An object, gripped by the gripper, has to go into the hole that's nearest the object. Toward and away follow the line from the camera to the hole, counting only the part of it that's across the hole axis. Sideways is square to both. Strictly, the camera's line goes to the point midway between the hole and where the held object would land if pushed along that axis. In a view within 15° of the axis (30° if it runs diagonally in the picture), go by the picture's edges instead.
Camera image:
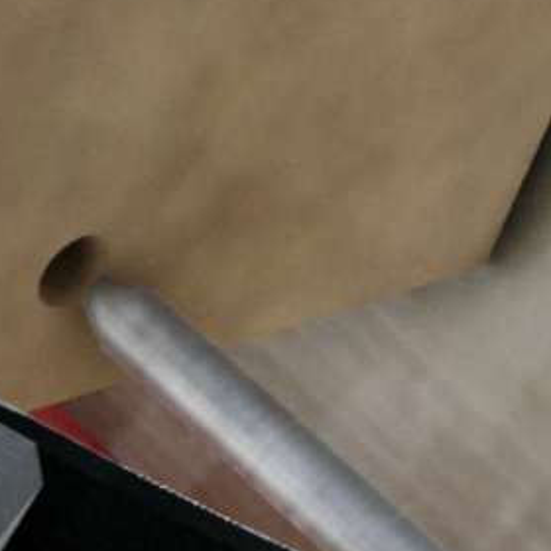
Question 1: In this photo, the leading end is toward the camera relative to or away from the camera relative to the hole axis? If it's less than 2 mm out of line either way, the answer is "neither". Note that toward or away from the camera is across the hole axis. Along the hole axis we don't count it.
away
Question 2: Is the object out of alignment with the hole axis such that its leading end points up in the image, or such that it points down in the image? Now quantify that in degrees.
up, 1 deg
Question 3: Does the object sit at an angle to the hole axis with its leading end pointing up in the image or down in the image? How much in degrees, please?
up, 1 deg
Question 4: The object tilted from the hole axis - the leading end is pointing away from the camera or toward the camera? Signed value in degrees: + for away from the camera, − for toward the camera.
-3
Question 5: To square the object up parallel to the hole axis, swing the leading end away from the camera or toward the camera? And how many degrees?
away, 3 deg
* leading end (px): (94, 289)
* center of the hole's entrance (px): (73, 271)
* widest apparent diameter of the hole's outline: 90 px
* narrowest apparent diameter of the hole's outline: 48 px
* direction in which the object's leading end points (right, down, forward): [-0.74, -0.61, 0.28]
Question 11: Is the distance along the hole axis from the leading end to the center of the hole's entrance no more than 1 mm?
yes
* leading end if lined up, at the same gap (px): (77, 274)
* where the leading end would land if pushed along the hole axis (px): (91, 286)
